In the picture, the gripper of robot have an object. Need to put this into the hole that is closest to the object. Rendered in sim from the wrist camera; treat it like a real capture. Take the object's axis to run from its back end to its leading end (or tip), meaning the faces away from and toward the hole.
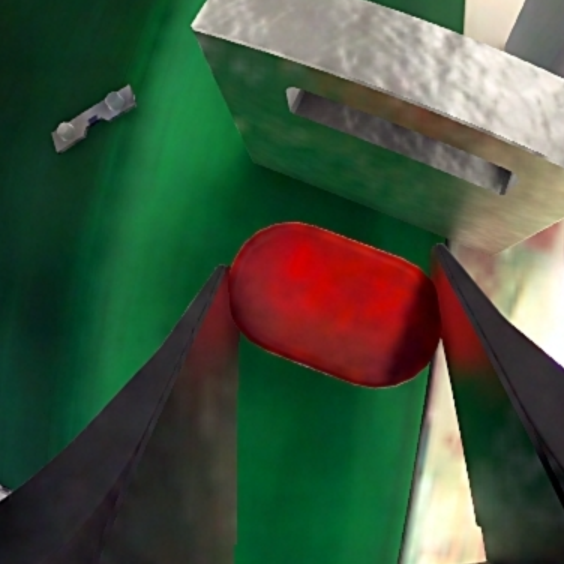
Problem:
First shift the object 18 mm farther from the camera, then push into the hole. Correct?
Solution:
No. That move goes the wrong way. Shift the object 18 mm closer to the camera. Then push it straight in.

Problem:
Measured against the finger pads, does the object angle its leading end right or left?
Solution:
right
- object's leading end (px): x=357, y=244
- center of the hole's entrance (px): x=400, y=140
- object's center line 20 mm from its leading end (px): x=330, y=316
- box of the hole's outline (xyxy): [285, 88, 518, 193]
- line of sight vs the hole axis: 67°
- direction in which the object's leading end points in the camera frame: [0.35, -0.92, 0.17]
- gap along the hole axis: 24 mm
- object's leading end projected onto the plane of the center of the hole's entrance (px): x=390, y=163
